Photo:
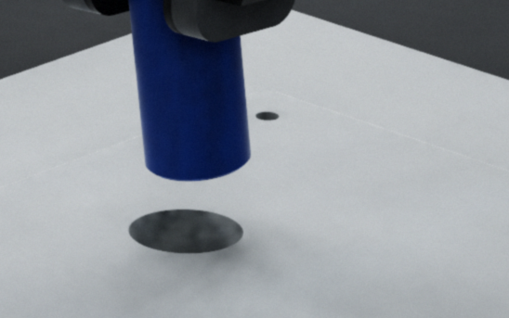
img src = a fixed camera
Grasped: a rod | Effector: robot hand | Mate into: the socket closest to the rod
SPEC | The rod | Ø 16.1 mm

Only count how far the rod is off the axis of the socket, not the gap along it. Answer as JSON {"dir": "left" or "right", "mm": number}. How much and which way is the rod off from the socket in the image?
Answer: {"dir": "right", "mm": 2}
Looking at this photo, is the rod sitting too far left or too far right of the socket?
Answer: It's sitting too far right.
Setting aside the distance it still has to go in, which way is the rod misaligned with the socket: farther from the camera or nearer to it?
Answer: Farther
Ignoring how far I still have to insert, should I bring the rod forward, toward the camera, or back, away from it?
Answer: I should bring it forward.
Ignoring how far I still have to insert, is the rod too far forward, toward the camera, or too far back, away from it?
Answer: It's too far back.
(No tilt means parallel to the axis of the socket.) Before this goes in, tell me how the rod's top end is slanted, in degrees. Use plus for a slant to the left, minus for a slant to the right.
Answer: +6.3°
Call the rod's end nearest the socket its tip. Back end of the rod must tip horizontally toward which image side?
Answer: Right
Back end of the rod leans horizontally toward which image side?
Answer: Left
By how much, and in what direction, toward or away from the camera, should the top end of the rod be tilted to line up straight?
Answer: 1.6° away from the camera
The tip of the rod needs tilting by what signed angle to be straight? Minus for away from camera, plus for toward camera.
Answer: +1.6°
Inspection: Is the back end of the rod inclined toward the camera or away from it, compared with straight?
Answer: The back end is inclined 1.6° toward the camera.
